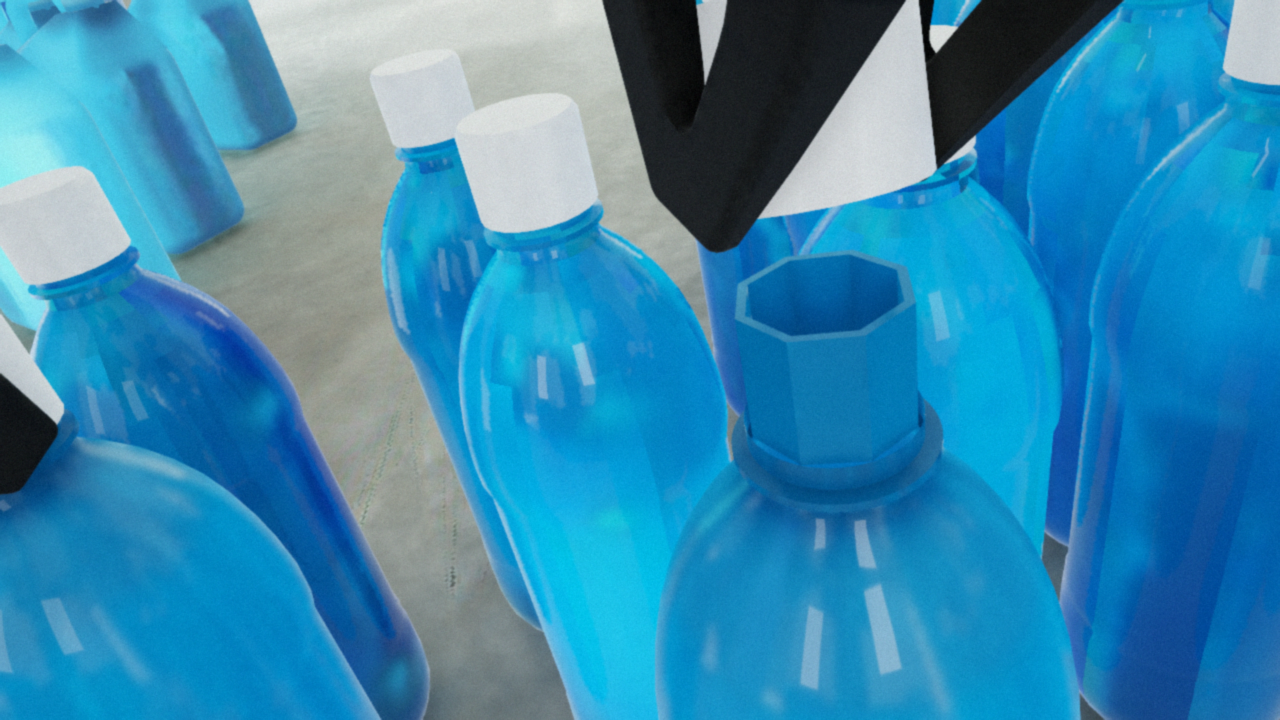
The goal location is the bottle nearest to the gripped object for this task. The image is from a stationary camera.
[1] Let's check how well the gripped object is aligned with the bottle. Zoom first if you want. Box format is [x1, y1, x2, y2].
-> [680, 70, 1060, 450]
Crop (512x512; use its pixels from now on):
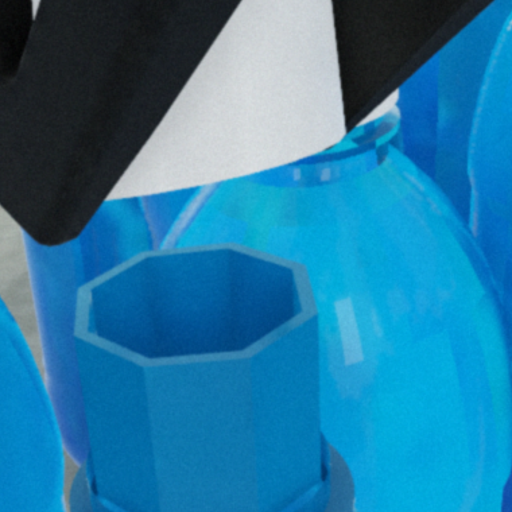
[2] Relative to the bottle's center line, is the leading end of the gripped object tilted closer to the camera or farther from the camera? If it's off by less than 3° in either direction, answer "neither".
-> Closer
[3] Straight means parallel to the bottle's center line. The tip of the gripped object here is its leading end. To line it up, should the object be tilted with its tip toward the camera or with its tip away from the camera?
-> Tilt it 15° with its tip away from the camera.
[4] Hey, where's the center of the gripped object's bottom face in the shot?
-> [175, 162]
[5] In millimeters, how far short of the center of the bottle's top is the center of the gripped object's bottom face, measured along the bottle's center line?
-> 15.3 mm
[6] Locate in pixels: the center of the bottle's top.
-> [191, 299]
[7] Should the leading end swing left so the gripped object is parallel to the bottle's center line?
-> Yes
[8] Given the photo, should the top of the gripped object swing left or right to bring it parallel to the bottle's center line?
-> Right
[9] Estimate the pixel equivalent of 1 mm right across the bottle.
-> 10.0
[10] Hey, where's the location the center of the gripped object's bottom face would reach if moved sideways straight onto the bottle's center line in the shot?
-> [179, 160]
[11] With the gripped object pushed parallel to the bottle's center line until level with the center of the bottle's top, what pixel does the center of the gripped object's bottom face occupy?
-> [187, 300]
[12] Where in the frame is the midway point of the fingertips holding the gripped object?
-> [151, 163]
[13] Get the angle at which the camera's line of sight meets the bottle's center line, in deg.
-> 60
